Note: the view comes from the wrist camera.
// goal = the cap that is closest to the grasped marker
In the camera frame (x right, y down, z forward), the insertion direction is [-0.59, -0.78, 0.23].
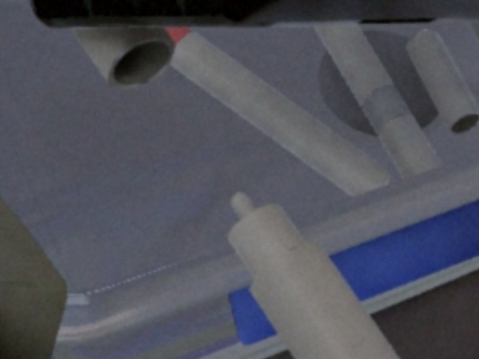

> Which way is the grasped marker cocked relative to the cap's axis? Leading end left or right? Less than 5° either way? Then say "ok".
ok
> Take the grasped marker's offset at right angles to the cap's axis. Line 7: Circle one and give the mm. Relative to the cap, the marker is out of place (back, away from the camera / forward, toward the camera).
Forward, toward the camera, 2.2 mm
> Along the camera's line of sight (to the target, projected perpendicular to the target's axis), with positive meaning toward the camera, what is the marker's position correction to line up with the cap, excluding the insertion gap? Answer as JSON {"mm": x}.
{"mm": -2.2}
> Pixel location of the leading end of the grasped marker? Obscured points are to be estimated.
[235, 194]
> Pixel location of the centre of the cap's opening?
[141, 63]
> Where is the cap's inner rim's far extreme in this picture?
[151, 76]
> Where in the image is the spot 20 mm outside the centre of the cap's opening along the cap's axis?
[201, 147]
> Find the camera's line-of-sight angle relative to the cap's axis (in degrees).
58.6°
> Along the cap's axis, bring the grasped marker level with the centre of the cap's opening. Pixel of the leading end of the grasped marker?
[138, 57]
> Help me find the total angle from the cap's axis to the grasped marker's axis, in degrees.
1.1°
